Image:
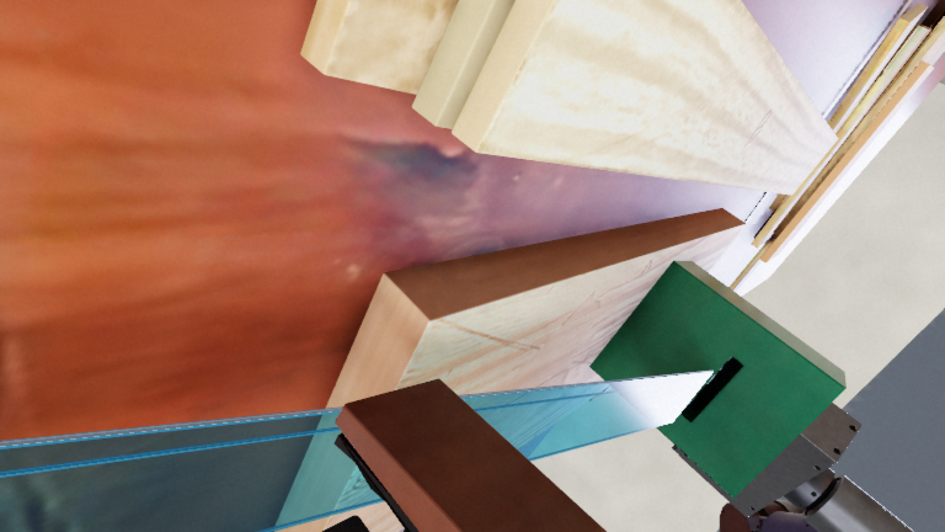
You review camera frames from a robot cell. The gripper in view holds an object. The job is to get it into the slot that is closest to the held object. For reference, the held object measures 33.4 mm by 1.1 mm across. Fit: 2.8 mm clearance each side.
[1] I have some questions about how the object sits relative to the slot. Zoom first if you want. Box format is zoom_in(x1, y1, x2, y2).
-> zoom_in(560, 290, 760, 490)
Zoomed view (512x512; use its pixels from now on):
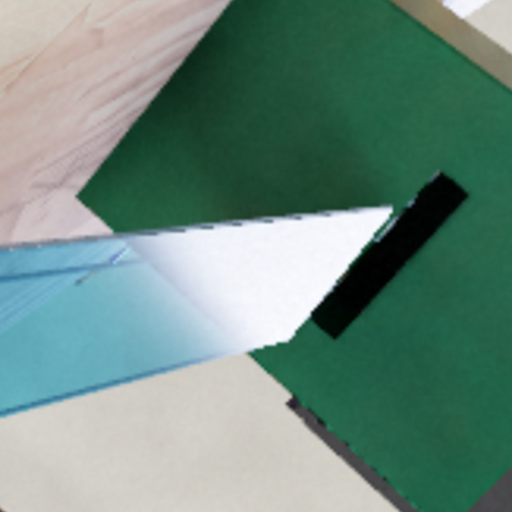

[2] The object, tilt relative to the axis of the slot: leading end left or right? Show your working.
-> Leading end at (338, 273)
50 mm back along its center line: (232, 294)
If it were straight, that would be at (272, 334)
The difference has a component of 41.5 px left
At about 6.32 px/mm, that's 41.5 / 6.32 = 6.6 mm
Its tail end leans asin(6.6 / 50) = 8° that way, so its leading end points right
Answer: Right

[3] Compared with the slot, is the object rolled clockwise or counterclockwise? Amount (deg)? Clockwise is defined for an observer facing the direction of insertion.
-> Counterclockwise, 3°

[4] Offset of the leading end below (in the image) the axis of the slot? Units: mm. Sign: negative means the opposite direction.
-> 3.7

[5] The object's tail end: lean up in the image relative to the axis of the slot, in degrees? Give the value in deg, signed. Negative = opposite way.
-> 6

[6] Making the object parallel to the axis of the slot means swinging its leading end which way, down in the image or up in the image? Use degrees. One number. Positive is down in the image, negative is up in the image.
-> -6
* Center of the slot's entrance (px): (386, 256)
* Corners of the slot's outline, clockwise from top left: (439, 169), (470, 193), (334, 341), (306, 316)
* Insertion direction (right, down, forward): [0.55, 0.00, 0.84]
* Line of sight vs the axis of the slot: 15°
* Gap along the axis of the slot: 2.5 mm
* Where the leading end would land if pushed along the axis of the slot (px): (341, 270)
